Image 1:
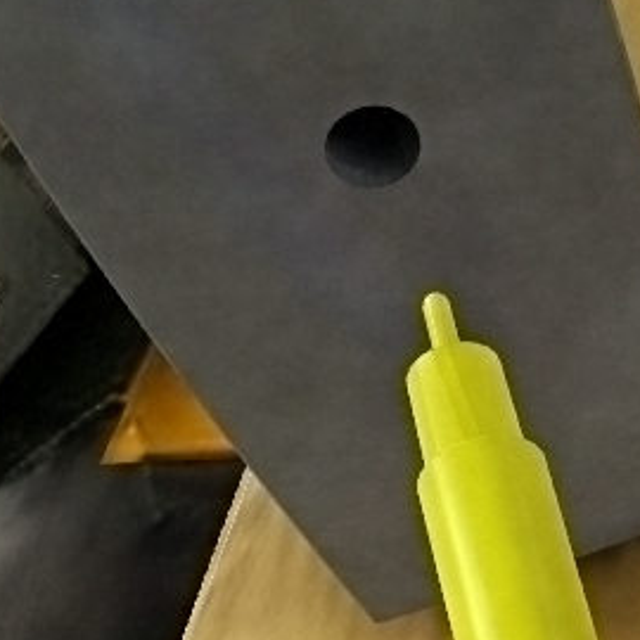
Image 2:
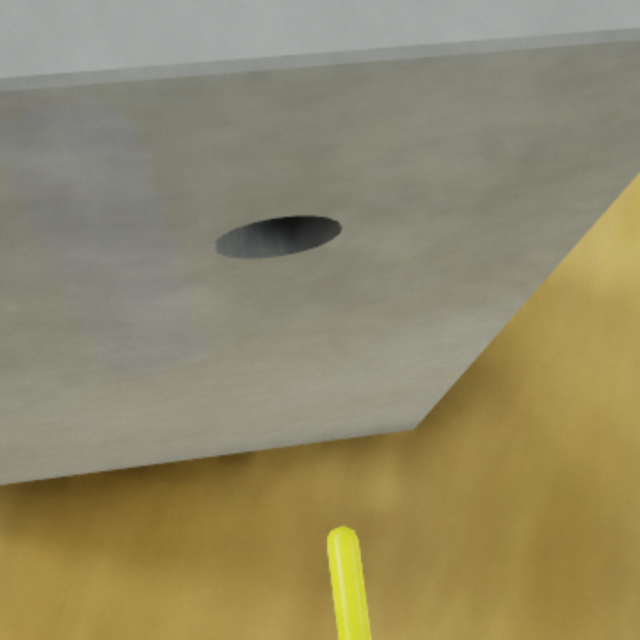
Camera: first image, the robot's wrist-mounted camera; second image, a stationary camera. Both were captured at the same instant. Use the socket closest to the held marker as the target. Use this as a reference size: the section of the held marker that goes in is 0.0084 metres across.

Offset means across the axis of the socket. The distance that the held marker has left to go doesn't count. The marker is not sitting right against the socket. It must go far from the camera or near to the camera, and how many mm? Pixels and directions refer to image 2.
Near to the camera, by 4.2 mm.
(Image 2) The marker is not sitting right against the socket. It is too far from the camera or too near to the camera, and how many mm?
Too far from the camera, by 4.2 mm.
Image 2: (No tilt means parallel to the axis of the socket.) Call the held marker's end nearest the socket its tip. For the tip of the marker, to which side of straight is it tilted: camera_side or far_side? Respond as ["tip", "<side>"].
["tip", "camera_side"]
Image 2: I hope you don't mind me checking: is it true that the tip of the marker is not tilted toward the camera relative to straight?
No
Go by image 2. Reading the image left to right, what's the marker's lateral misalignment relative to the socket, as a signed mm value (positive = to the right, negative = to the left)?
+1.6 mm
